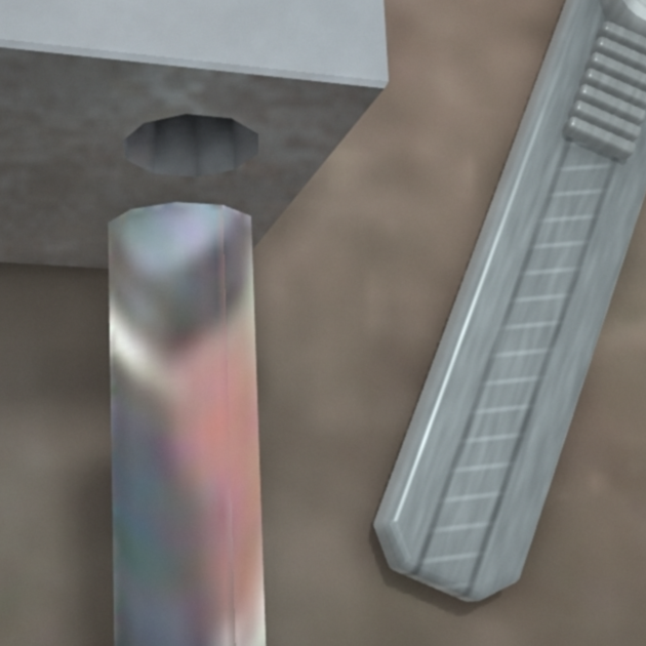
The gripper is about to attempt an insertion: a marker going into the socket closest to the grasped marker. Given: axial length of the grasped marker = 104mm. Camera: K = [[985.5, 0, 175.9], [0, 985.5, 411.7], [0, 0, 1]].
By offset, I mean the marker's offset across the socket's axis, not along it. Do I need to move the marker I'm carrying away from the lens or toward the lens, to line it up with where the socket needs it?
I need to move it away from the lens.
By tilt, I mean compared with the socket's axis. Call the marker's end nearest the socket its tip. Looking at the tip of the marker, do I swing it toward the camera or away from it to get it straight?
Away
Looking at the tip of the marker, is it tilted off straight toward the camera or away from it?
Toward
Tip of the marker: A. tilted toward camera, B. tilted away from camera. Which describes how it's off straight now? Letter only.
A
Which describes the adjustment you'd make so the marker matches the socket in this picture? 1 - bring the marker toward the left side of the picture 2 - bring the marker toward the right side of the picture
2
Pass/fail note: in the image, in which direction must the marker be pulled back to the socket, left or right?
Right
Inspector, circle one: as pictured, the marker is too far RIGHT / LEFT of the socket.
Left
